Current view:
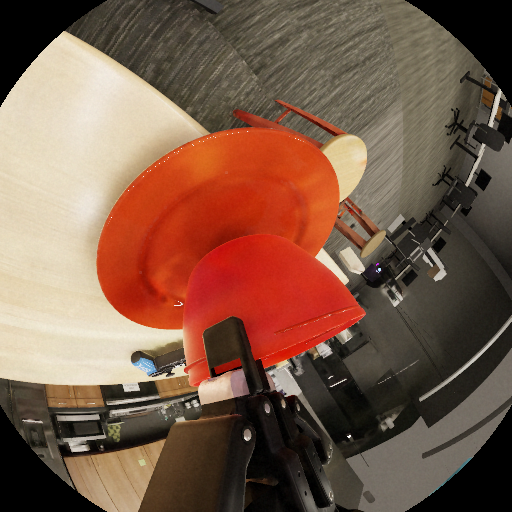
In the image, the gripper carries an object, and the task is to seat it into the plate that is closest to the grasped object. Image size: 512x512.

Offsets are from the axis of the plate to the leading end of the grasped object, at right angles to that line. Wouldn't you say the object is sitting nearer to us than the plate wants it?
Yes

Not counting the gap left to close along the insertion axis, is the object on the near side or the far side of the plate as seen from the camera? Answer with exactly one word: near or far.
near
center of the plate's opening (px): [237, 266]
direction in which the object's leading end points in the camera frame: [-0.34, -0.77, 0.53]

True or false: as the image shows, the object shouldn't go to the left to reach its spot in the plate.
False
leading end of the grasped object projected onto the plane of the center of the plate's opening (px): [238, 257]
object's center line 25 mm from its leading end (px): [255, 294]
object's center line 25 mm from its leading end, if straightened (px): [259, 292]

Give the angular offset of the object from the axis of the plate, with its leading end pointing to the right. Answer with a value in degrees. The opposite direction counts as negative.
+8

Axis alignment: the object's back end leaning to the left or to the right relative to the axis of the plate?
left
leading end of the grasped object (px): [246, 270]
